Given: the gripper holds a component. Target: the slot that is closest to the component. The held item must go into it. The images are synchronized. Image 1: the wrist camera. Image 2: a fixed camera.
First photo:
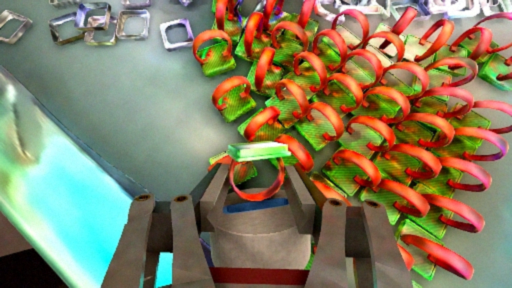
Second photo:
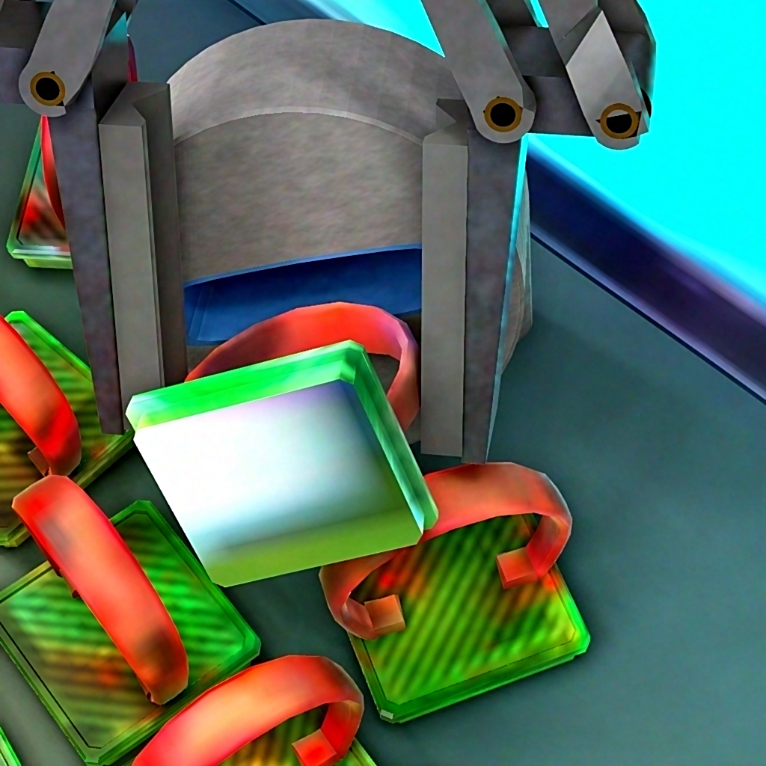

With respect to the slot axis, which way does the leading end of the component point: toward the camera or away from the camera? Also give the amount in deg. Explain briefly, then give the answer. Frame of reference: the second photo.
Leading end at (309, 329)
30 mm back along its center line: (291, 424)
If it were straight, that would be at (291, 427)
The difference has a component of 2.3 px toward the camera
At about 4.26 px/mm, that's 2.3 / 4.26 = 0.5 mm
Its rear end leans asin(0.5 / 30) = 1° that way, so its leading end points away from the camera
So: away, 1°
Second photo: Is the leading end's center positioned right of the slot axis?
yes
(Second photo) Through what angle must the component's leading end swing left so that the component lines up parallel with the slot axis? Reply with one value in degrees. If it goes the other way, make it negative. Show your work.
Leading end at (309, 329)
30 mm back along its center line: (291, 424)
If it were straight, that would be at (291, 427)
The difference has a component of 0.2 px left
At about 5.54 px/mm, that's 0.2 / 5.54 = 0.0 mm
Its rear end leans asin(0.0 / 30) = 0° that way
So: 0
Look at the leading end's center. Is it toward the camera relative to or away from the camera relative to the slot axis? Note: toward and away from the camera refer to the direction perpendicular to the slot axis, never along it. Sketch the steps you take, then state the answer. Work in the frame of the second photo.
The second photo: leading end at (309, 329), slot at (310, 295)
The first photo: leading end at (258, 199), slot at (258, 204)
Let g be the gap along the axis, d the offset away from the second photo's camera, and s the offset to the right in the second photo
s ≈ 1.2 mm
In the second photo it looks 6.4 mm out along the axis: 0.59 g + 0.81 d = 6.4
In the first photo it looks 4.8 mm out along the axis: 0.91 g + 0.41 d + 0.09 s = 4.8
Solving: g = 2.4 mm, d = 6.2 mm
So: away
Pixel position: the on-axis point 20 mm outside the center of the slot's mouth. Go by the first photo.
(257, 181)
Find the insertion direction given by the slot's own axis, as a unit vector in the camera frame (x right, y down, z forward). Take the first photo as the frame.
[0.04, 0.99, 0.11]
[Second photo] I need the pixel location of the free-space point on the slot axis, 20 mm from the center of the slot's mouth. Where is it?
(297, 358)
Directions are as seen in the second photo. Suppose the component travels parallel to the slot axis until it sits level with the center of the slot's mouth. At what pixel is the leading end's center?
(311, 322)
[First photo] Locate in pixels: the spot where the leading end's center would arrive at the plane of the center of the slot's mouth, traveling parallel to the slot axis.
(258, 201)
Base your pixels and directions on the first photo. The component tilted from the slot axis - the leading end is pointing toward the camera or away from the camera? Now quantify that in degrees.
away, 1°
